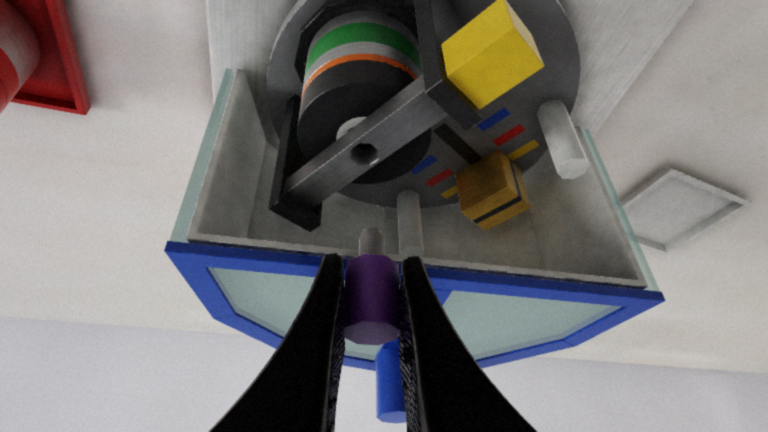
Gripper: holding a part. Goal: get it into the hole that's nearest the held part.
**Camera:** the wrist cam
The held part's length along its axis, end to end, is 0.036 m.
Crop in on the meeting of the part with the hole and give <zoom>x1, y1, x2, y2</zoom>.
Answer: <zoom>240, 110, 480, 350</zoom>
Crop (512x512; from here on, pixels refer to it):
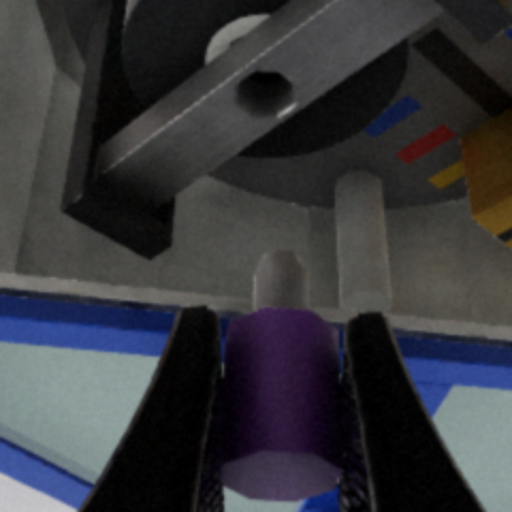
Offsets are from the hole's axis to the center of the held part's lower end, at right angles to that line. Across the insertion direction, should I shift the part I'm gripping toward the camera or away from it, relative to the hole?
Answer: I should shift it toward the camera.
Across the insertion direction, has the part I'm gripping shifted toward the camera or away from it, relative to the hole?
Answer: It has shifted away from the camera.
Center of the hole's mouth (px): (265, 95)
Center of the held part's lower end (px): (281, 259)
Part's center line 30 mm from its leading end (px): (280, 436)
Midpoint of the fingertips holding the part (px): (280, 367)
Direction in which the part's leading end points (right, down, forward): [-0.01, -0.79, 0.61]
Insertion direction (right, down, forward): [-0.02, -0.78, 0.63]
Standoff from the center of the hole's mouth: 34.2 mm
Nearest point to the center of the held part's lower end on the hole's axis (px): (264, 250)
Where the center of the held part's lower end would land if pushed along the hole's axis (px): (280, 104)
